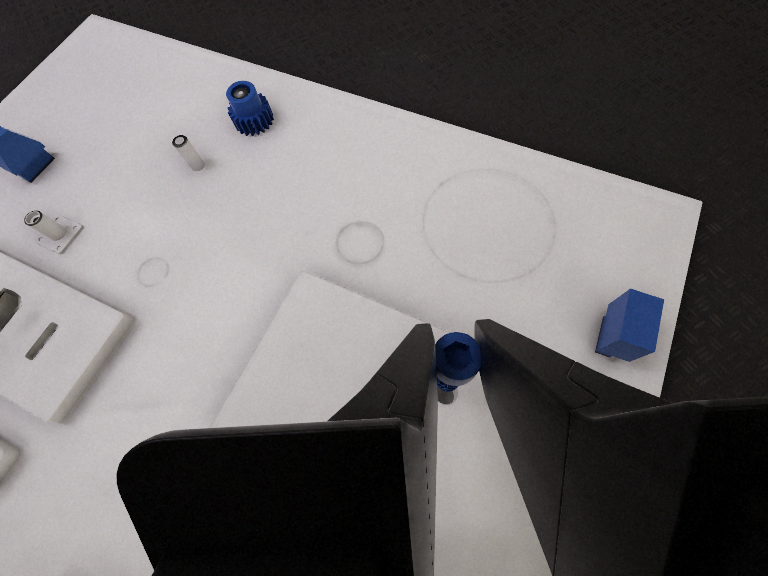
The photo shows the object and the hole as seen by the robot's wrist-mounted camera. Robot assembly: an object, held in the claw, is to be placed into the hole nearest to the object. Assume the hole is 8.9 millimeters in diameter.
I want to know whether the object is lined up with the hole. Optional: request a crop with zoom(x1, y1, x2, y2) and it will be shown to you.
zoom(400, 320, 500, 420)
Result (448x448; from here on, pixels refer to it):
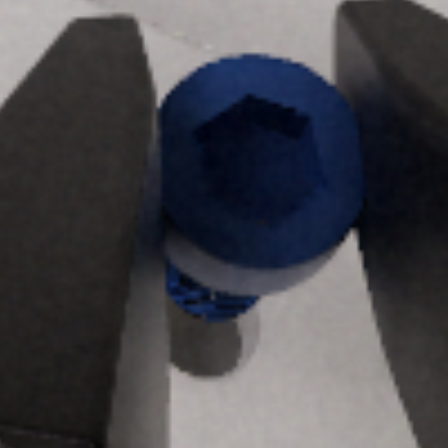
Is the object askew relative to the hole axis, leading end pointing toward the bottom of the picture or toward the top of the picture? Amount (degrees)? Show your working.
Leading end at [212, 262]
20 mm back along its center line: [244, 191]
If it were straight, that would be at [241, 209]
The difference has a component of 18.1 px toward the top of the picture
At about 16.38 px/mm, that's 18.1 / 16.38 = 1.1 mm
Its top leans asin(1.1 / 20) = 3° that way, so its leading end points toward the bottom of the picture
So: 3 degrees down
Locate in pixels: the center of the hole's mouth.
[205, 322]
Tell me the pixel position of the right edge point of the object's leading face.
[270, 262]
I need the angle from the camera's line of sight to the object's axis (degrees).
14
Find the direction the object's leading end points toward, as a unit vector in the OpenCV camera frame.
[0.05, 0.42, 0.91]
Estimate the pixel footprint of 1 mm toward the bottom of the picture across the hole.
12.2
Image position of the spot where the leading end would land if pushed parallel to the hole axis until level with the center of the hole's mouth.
[185, 310]
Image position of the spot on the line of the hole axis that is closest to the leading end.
[234, 276]
